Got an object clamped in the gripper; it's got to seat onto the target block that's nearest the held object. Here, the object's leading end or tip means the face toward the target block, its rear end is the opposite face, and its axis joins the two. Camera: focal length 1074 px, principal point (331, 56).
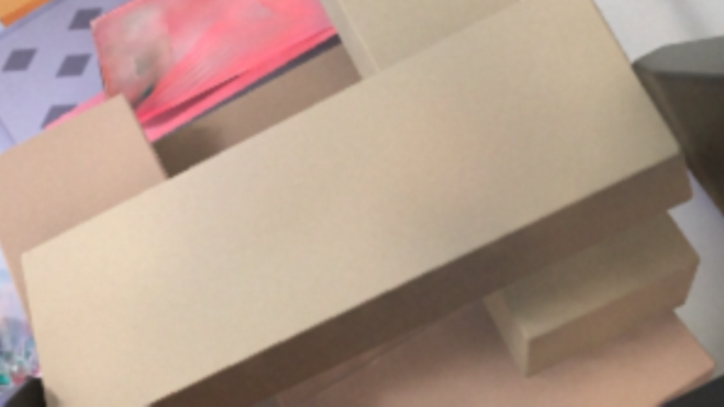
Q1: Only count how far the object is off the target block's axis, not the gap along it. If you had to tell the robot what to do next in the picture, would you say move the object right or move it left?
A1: I'd say move it left.
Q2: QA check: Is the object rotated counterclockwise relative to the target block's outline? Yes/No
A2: No
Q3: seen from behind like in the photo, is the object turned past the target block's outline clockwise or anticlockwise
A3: clockwise
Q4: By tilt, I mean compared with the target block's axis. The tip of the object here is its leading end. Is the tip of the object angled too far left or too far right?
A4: Too far right
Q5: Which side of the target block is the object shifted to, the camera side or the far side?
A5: The camera side, 8.0 mm.
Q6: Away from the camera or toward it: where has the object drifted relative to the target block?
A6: Toward it
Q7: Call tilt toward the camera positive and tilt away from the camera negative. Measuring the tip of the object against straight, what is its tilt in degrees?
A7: -3.8°
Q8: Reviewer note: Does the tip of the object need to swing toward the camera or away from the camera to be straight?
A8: The tip needs to swing 3.8° toward the camera.
